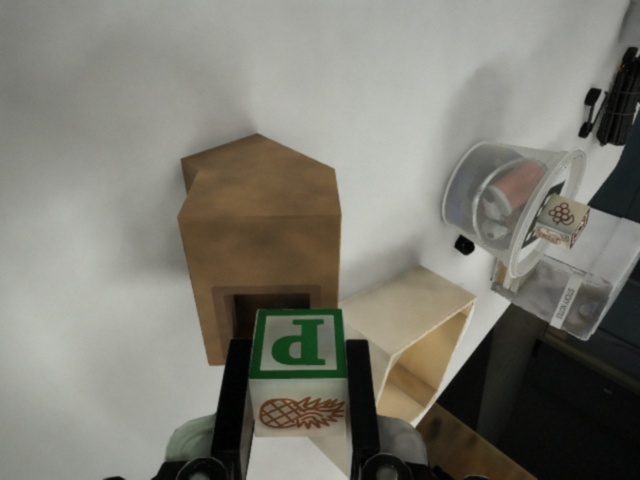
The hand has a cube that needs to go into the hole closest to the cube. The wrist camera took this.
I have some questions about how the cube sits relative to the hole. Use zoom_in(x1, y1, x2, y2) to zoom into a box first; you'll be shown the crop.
zoom_in(170, 160, 460, 450)
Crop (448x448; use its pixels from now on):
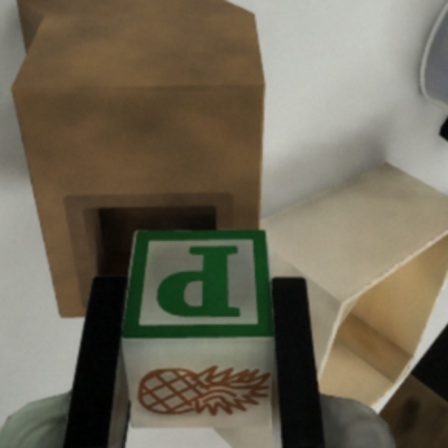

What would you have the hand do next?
Move the cube 12.3 mm left and 11.2 mm to the far side. Then push it straight in.

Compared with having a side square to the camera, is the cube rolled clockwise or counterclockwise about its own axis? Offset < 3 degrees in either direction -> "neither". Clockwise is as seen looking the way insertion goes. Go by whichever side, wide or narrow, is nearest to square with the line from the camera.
neither
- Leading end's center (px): (202, 274)
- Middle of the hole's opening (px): (153, 254)
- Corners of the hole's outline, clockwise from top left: (81, 208), (216, 205), (217, 296), (96, 299)
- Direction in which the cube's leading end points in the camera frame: [-0.02, -0.57, 0.82]
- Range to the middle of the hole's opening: 17.8 cm
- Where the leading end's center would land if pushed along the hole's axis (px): (202, 224)
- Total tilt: 1.1 degrees
